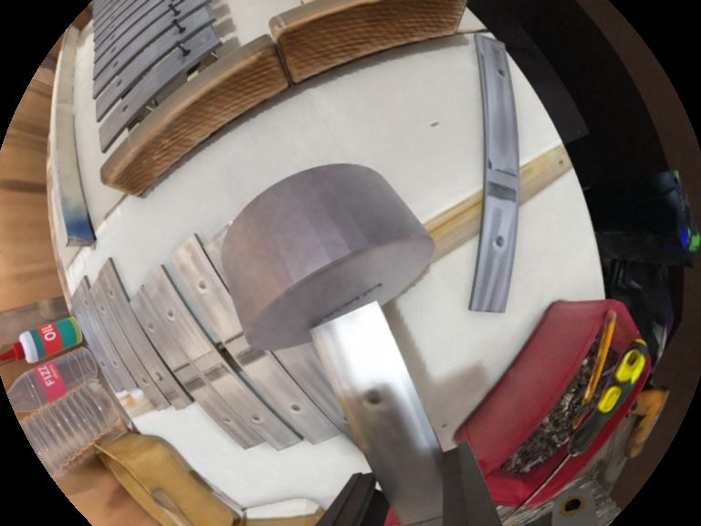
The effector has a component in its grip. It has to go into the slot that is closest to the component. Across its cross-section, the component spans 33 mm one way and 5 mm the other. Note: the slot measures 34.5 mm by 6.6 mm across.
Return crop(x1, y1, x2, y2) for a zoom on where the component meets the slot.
crop(220, 146, 600, 526)
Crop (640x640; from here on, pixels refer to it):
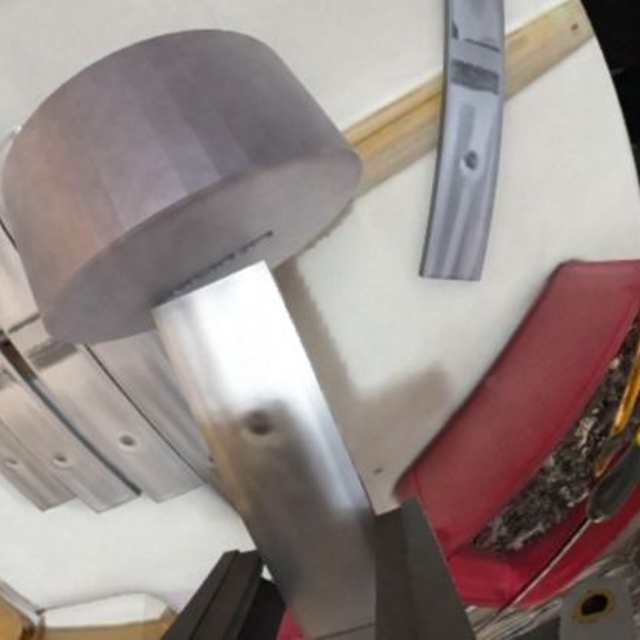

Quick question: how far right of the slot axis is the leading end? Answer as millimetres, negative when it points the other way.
-4

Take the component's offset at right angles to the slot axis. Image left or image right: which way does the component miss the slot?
Image left
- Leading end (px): (207, 286)

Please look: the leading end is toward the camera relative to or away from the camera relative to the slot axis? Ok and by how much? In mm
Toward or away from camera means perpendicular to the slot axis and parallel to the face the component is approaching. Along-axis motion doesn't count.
Away, 2 mm
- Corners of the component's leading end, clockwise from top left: (149, 310), (264, 259), (267, 261), (156, 309)
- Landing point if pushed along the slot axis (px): (202, 276)
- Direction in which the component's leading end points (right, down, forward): [-0.38, -0.88, 0.29]
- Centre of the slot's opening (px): (215, 267)

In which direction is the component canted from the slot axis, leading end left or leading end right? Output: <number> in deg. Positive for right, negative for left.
6

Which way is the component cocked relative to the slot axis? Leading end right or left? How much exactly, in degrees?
Right, 6°

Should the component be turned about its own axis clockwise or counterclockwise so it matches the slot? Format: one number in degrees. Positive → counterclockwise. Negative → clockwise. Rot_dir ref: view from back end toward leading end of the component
-1

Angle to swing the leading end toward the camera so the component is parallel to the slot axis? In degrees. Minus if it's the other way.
-6
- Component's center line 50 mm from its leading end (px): (282, 459)
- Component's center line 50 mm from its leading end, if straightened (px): (303, 455)
